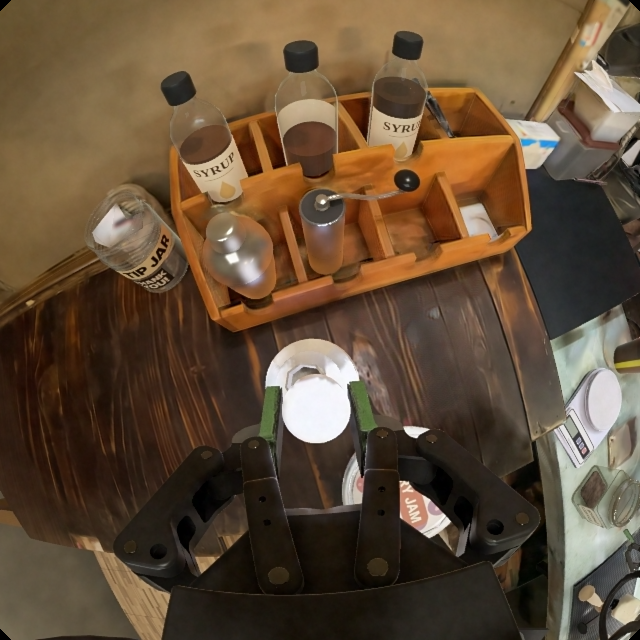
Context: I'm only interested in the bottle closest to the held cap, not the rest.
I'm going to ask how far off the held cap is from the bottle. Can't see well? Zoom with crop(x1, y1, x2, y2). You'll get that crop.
crop(250, 350, 370, 470)
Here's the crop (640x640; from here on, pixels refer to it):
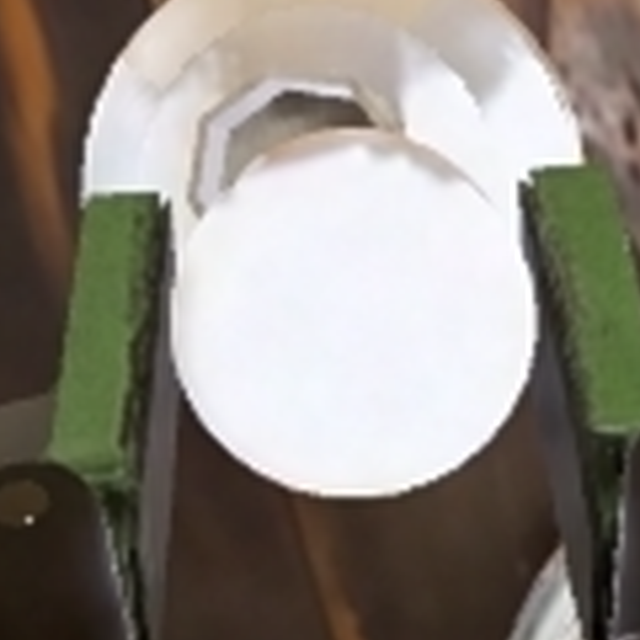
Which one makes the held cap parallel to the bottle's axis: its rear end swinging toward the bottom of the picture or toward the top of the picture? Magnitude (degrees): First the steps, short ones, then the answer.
Leading end at (353, 289)
20 mm back along its center line: (352, 326)
If it were straight, that would be at (340, 298)
The difference has a component of 28.5 px toward the bottom of the picture
At about 11.08 px/mm, that's 28.5 / 11.08 = 2.6 mm
Its rear end leans asin(2.6 / 20) = 7° that way, so its leading end points toward the top of the picture
Answer: Up, 7 degrees
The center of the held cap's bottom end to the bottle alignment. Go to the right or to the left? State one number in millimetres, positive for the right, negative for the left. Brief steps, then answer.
Leading end at (353, 289), bottle at (295, 175)
Gap along the axis ≈ 31.4 mm
Pushed straight on, it lands at (368, 278)
Its miss has a component of 73.4 px to the right
Scale that way ≈ 8.29 px/mm
Offset = 73.4 / 8.29 = 8.9 mm
Answer: -8.9
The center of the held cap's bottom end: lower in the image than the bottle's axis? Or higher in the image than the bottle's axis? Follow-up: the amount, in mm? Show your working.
Leading end at (353, 289), bottle at (295, 175)
Gap along the axis ≈ 31.4 mm
Pushed straight on, it lands at (368, 278)
Its miss has a component of 102.1 px toward the bottom of the picture
Scale that way ≈ 8.23 px/mm
Offset = 102.1 / 8.23 = 12.4 mm
Answer: Lower, 12.4 mm
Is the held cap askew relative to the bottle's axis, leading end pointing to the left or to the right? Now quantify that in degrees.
Left, 3 degrees
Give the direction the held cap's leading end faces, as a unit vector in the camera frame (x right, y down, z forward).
[0.00, 0.10, 0.99]
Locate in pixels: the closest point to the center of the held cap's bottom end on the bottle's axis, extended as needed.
(267, 167)
